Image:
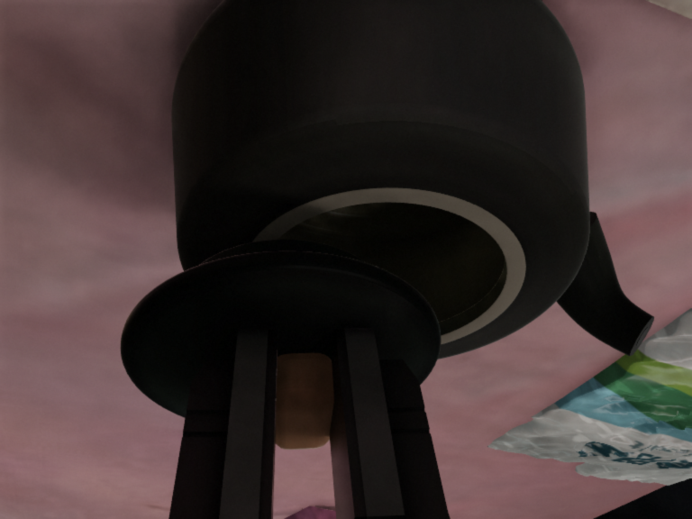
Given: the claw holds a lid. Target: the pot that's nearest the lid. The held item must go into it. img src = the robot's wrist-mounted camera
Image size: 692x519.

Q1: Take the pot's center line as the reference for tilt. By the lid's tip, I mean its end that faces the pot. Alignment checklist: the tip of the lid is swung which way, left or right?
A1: left
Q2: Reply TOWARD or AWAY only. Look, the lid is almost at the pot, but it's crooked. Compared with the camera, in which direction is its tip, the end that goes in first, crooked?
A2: AWAY
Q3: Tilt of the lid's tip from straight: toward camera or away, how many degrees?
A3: Away, 3°
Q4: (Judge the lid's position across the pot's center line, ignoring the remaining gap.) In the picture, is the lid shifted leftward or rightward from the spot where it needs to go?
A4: It's shifted leftward.
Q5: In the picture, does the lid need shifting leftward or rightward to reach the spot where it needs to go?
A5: It needs shifting rightward.
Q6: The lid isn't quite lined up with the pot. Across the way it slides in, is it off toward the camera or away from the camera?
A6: away
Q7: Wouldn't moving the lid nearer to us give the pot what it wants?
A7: Yes
